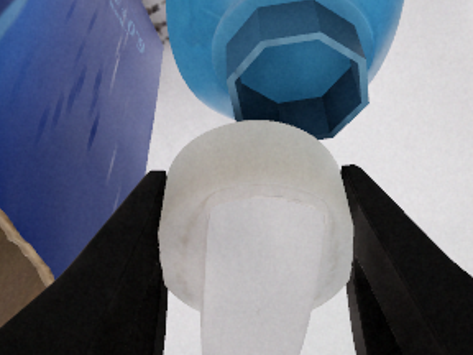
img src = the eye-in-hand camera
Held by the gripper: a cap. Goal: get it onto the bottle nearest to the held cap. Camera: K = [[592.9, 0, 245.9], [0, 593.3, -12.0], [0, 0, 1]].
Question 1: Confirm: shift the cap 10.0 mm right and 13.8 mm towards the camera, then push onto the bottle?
Not yet. Swing the cap's rear end 4° away from the camera, pivoting on its leading end. Then make that move, and guide it straight on.
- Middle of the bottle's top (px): (299, 92)
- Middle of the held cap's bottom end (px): (253, 190)
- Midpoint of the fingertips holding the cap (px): (254, 194)
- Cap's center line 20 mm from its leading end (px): (257, 290)
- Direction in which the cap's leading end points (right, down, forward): [-0.02, -0.44, 0.90]
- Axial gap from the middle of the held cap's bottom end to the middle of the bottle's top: 9.0 mm
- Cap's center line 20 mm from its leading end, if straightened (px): (259, 297)
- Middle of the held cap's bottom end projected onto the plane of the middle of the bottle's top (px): (251, 153)
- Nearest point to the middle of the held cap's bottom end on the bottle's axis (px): (305, 127)
